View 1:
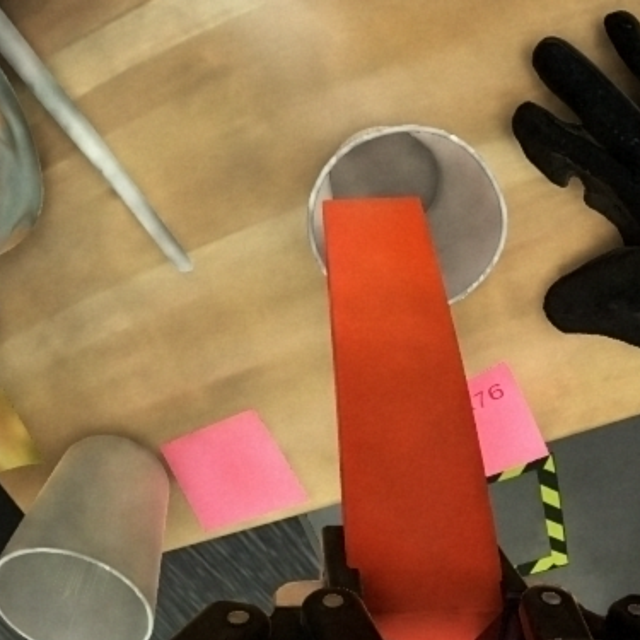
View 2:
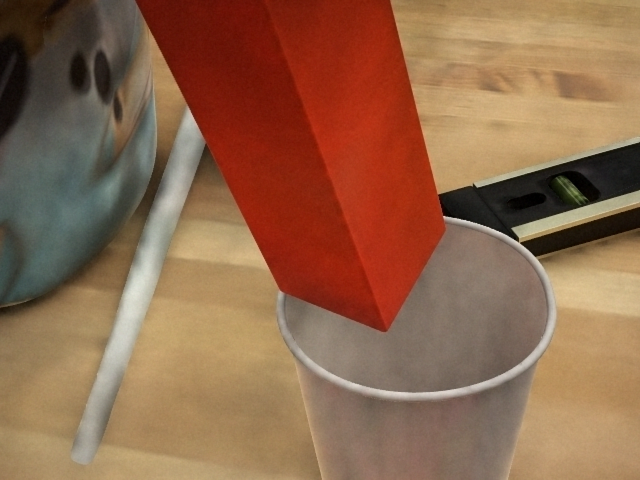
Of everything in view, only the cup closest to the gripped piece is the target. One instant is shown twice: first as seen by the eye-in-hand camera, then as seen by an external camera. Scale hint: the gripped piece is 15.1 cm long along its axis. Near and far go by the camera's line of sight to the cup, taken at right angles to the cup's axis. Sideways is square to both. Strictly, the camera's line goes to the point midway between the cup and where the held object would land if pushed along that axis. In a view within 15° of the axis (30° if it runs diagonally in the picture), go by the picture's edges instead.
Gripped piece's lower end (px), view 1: [371, 237]
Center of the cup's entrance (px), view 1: [409, 225]
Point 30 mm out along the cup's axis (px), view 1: [422, 248]
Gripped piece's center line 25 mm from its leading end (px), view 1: [378, 279]
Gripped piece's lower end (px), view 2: [363, 260]
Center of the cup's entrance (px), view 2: [415, 297]
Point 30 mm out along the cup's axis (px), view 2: [416, 212]
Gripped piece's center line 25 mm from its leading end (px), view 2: [345, 210]
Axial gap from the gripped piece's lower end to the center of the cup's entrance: 8.3 mm
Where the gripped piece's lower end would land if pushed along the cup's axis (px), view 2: [364, 282]
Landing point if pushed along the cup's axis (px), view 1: [369, 230]

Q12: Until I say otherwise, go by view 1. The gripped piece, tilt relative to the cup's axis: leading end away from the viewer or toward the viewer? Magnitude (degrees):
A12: 19 degrees toward

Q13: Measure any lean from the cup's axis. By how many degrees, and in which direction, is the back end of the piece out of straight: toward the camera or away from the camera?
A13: 19°, away from the camera

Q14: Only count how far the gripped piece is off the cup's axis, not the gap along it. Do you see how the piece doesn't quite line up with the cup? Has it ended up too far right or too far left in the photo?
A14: It's ended up too far left.

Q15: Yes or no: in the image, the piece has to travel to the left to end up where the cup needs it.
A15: No

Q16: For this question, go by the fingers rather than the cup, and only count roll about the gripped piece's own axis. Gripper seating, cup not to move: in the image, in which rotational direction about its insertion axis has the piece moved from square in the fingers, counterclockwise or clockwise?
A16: Counterclockwise

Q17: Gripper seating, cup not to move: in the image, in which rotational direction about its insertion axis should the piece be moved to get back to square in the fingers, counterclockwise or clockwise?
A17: Clockwise

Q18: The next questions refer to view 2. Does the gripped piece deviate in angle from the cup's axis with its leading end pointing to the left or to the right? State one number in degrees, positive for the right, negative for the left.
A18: +10

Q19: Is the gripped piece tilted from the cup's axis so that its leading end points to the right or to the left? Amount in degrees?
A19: 10 degrees right

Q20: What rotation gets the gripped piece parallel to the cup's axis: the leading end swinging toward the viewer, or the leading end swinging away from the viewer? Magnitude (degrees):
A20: 18 degrees toward

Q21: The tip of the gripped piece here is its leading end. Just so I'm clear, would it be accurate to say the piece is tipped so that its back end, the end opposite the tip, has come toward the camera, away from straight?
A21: Yes

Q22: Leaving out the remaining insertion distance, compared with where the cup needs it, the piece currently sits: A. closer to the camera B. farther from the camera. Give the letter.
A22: B
